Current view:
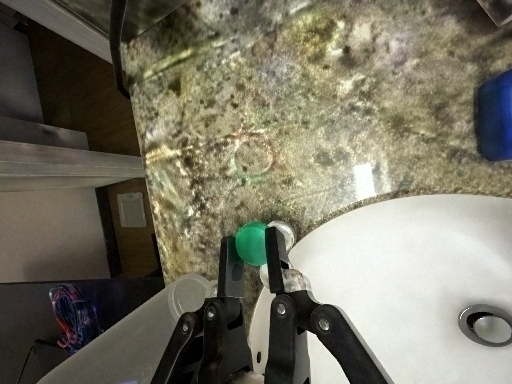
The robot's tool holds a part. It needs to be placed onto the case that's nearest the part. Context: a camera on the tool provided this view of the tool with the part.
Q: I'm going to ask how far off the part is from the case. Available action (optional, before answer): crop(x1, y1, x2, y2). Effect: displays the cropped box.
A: crop(200, 190, 300, 290)
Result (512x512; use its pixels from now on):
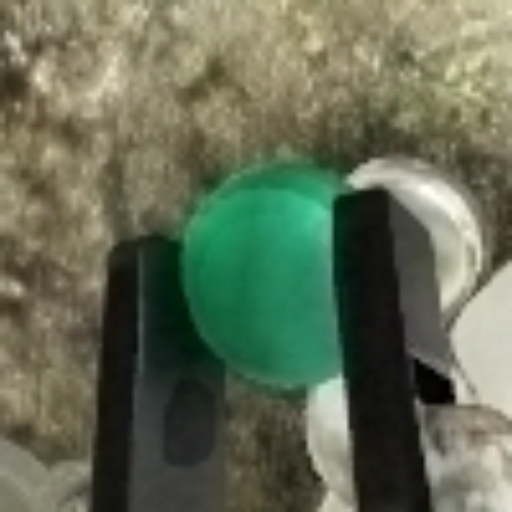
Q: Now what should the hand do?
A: Move the part 10.5 mm right and 4.9 mm down in the image. Then push it straight on.
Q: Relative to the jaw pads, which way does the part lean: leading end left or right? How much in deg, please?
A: 1° left
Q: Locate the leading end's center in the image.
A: [294, 264]
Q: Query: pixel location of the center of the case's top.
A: [395, 255]
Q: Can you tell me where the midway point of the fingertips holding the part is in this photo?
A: [269, 233]
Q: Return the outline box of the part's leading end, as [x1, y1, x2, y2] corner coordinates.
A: [196, 159, 400, 368]
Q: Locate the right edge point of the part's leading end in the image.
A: [401, 277]
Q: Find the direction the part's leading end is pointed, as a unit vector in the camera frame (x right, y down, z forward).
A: [0.31, -0.10, 0.95]
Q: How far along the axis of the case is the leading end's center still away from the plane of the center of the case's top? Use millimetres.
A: 21.8 mm
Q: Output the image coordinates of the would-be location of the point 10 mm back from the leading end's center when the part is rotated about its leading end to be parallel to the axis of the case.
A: [271, 290]
